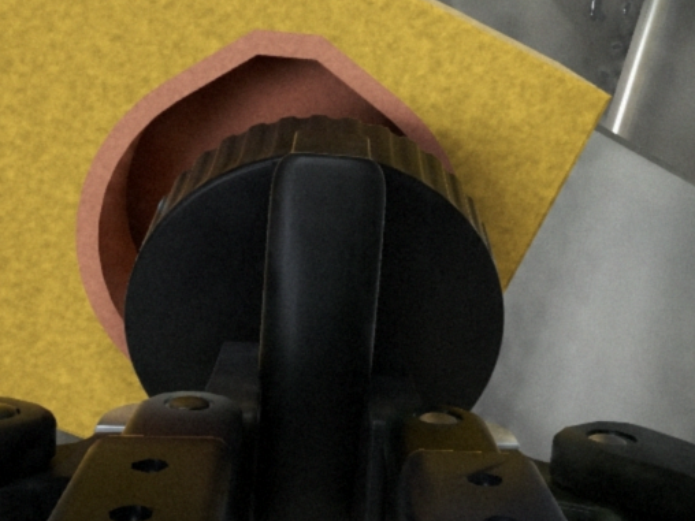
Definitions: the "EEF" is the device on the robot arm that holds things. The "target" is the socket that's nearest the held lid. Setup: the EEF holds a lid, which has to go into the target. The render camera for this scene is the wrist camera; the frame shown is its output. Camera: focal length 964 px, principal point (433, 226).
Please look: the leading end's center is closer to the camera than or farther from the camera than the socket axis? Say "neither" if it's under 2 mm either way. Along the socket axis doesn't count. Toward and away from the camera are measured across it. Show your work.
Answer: Leading end at (320, 279), socket at (275, 246)
Gap along the axis ≈ 5.5 mm
Pushed straight in, it lands at (320, 270)
Its miss has a component of 20.3 px farther from the camera
Scale that way ≈ 4.62 px/mm
Offset = 20.3 / 4.62 = 4.4 mm
Final answer: Farther
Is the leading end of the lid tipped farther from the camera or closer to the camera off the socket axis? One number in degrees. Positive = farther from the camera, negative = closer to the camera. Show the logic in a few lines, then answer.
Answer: Leading end at (320, 279)
50 mm back along its center line: (312, 428)
If it were straight, that would be at (319, 398)
The difference has a component of 31.3 px farther from the camera
At about 5.89 px/mm, that's 31.3 / 5.89 = 5.3 mm
Its rear end leans asin(5.3 / 50) = 6° that way, so its leading end points closer to the camera
Final answer: -6
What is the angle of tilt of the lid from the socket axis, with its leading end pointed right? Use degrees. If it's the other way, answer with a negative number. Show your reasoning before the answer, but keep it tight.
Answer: Leading end at (320, 279)
50 mm back along its center line: (312, 428)
If it were straight, that would be at (319, 398)
The difference has a component of 5.1 px left
At about 6.63 px/mm, that's 5.1 / 6.63 = 0.8 mm
Its rear end leans asin(0.8 / 50) = 1° that way, so its leading end points right
Final answer: 1
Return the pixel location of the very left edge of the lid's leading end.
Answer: (143, 267)
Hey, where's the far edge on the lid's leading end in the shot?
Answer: (309, 423)
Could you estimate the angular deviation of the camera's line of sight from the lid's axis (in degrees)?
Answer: 27
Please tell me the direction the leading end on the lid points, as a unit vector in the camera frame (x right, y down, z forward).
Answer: [-0.08, -0.41, 0.91]
